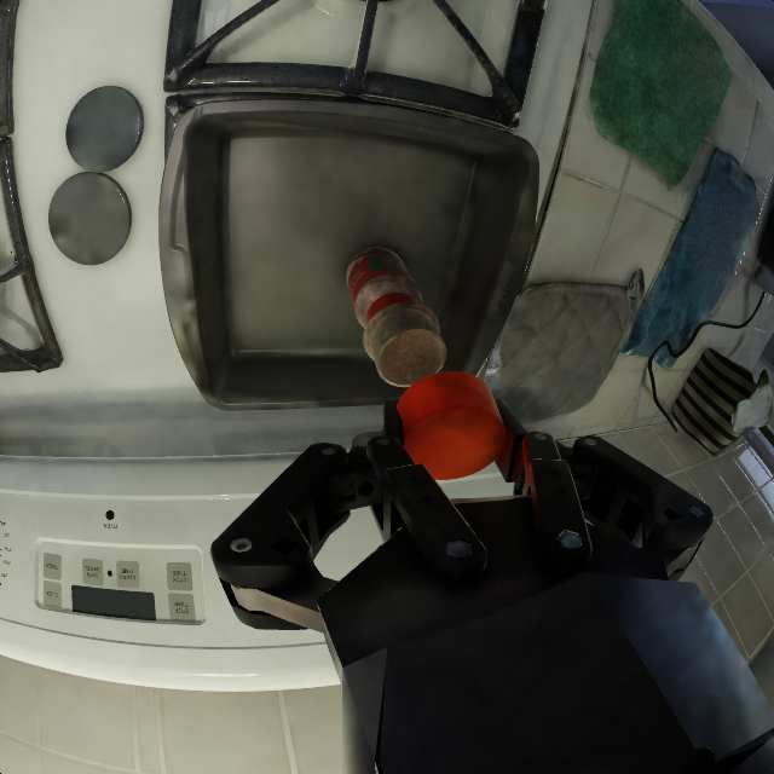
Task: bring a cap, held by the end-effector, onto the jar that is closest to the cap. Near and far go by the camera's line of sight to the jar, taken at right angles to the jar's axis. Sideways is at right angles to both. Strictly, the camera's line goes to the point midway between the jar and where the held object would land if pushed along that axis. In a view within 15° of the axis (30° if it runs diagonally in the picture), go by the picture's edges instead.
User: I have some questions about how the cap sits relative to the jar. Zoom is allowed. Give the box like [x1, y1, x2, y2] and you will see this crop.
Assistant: [320, 270, 520, 470]
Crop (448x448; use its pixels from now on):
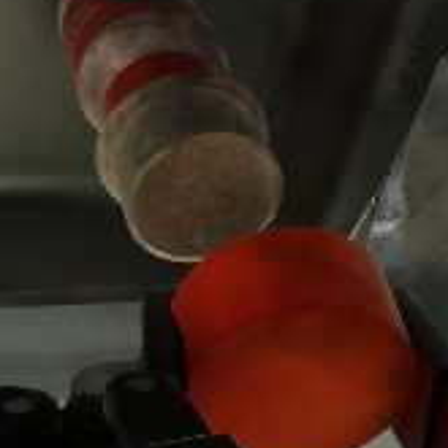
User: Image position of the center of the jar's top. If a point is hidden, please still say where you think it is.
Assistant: (206, 201)
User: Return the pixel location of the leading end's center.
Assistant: (279, 313)
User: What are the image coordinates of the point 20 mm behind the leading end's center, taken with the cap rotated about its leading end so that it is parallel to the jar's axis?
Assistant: (314, 389)
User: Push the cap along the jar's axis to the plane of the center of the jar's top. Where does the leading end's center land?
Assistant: (218, 182)
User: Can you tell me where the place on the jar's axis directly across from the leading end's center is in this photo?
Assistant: (264, 333)
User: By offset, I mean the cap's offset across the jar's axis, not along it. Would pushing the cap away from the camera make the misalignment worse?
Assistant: No
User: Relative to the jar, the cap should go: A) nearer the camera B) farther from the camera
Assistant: B
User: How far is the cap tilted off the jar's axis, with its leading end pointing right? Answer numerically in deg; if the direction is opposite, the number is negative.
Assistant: 8
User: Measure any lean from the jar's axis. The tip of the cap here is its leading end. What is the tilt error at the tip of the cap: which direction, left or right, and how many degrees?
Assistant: Right, 8°
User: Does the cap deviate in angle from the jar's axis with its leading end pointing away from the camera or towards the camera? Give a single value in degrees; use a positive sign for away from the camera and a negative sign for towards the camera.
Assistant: 5
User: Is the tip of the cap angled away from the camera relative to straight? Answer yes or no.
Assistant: yes
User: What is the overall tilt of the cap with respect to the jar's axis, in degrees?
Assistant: 9°
